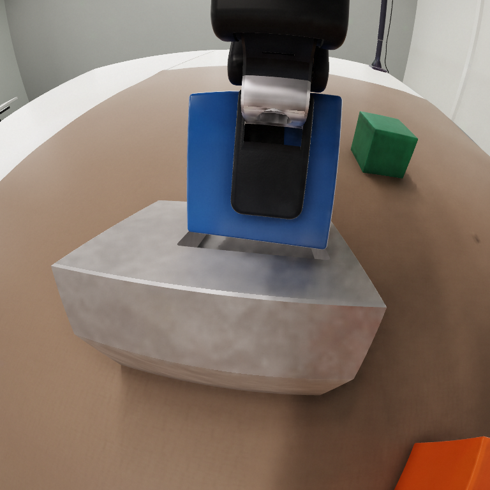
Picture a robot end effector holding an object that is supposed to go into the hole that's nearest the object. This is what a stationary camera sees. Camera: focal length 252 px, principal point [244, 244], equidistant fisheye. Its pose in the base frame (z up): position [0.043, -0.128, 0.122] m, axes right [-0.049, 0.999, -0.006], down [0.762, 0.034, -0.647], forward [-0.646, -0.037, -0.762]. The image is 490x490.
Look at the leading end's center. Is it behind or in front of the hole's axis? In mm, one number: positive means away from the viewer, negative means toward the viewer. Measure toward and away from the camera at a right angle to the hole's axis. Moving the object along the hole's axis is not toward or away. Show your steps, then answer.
Leading end at [265, 222], hole at [257, 227]
Gap along the axis ≈ 2.7 mm
Pushed straight in, it lands at [264, 228]
Its miss has a component of 0.5 px toward the viewer
Scale that way ≈ 0.75 px/mm
Offset = 0.5 / 0.75 = 0.7 mm
Answer: -0.7
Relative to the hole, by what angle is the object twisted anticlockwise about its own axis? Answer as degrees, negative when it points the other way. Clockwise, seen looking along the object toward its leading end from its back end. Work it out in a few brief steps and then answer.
Across its leading end, its midline runs from [211, 216] to [323, 230]
Matched to the hole, that would run from [208, 218] to [322, 227]
So it's rolled about 8° clockwise
Answer: -8
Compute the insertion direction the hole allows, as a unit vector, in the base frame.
[0.45, -0.04, -0.89]
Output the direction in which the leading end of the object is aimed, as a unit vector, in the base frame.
[0.48, -0.03, -0.88]
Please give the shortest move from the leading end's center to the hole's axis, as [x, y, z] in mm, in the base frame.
[-0.8, -3.3, -0.2]
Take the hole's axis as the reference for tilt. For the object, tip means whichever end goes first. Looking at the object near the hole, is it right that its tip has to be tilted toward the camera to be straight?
No
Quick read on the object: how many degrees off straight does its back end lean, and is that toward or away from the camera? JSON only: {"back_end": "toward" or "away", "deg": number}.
{"back_end": "away", "deg": 2}
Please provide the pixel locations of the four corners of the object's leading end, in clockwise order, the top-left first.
[186, 232], [228, 205], [321, 216], [326, 251]
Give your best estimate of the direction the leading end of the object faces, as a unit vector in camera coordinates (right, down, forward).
[-0.05, 0.93, 0.36]
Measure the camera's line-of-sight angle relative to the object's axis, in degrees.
74°
